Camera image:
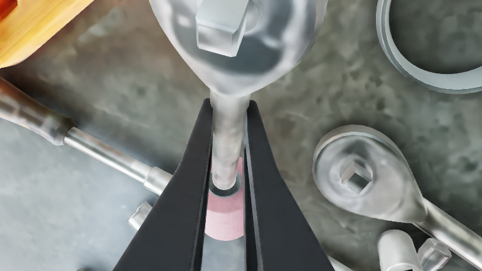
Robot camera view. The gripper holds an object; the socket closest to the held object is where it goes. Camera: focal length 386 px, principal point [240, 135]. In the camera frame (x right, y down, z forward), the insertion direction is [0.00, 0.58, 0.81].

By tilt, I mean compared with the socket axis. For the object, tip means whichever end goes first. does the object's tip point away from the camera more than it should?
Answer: yes
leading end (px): [224, 179]
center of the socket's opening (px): [224, 181]
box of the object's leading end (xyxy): [212, 168, 235, 190]
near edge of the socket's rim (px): [225, 196]
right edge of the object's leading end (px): [235, 178]
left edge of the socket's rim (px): [207, 182]
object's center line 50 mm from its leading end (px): [227, 140]
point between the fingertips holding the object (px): [229, 106]
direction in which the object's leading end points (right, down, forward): [-0.07, 0.43, 0.90]
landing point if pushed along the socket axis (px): [224, 182]
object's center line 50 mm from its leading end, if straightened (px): [220, 123]
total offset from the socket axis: 0.3 mm
